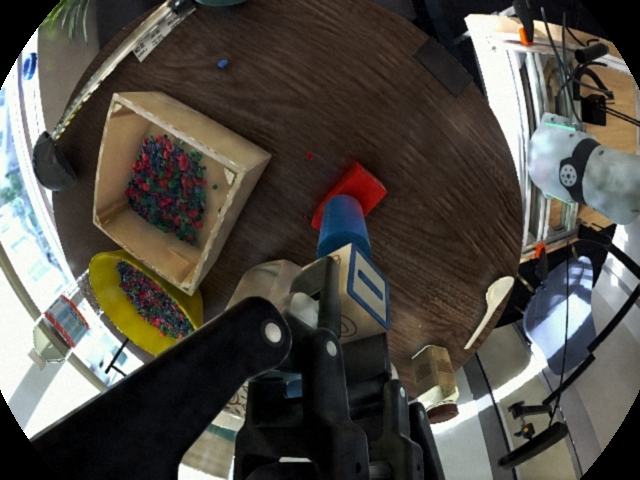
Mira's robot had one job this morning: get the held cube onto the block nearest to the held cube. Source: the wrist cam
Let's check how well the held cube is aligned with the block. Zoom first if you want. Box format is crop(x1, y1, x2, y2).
crop(260, 190, 400, 330)
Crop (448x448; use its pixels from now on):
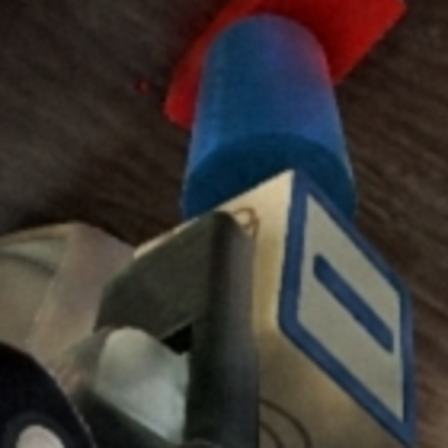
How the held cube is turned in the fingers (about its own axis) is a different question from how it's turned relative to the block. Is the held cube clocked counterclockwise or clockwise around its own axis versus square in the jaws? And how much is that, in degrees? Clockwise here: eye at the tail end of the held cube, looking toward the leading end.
0°
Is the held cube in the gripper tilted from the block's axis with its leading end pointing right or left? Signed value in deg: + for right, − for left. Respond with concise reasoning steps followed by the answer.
Leading end at [271, 269]
10 mm back along its center line: [264, 319]
If it were straight, that would be at [272, 312]
The difference has a component of 7.9 px left
At about 7.11 px/mm, that's 7.9 / 7.11 = 1.1 mm
Its tail end leans asin(1.1 / 10) = 6° that way, so its leading end points right
Answer: 6
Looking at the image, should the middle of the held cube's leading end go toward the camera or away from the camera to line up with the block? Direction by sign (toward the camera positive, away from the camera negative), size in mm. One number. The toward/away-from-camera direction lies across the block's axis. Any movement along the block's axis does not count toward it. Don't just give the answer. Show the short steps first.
Leading end at [271, 269], block at [269, 211]
Gap along the axis ≈ 15.4 mm
Pushed straight on, it lands at [270, 214]
Its miss has a component of 2.8 px away from the camera
Scale that way ≈ 5.04 px/mm
Offset = 2.8 / 5.04 = 0.6 mm
Answer: 0.6
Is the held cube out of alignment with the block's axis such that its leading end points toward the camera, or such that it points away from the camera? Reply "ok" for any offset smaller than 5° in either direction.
Toward
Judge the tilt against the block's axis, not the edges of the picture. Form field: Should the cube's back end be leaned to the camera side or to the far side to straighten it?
The back end should be leaned 8° to the camera side.
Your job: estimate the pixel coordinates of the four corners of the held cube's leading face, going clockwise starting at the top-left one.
[132, 246], [300, 159], [409, 290], [248, 354]
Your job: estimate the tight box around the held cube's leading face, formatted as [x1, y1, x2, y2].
[132, 159, 409, 354]
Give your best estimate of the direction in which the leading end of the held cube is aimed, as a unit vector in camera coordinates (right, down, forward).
[0.17, -0.60, 0.78]
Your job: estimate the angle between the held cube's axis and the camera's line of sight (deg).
45
